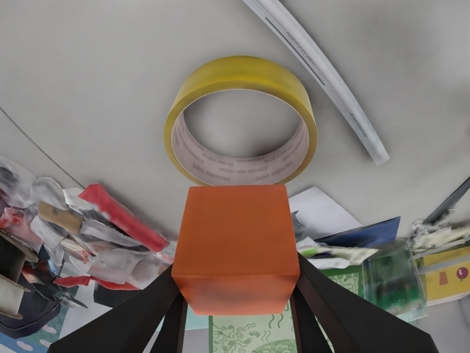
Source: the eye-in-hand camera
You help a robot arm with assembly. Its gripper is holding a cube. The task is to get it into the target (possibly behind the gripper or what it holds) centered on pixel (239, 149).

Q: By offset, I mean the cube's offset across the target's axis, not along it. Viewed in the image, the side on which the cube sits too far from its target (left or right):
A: Right
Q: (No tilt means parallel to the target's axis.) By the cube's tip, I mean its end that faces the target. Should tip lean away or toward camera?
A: toward
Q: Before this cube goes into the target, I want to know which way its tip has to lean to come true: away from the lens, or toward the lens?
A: Toward the lens
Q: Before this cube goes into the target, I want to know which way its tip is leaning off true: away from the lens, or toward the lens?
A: Away from the lens
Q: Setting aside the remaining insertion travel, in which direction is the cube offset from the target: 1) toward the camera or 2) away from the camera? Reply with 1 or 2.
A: 2
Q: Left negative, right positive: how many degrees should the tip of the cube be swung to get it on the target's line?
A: 3.3°
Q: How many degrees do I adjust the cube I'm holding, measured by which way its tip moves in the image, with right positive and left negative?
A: 3.3°
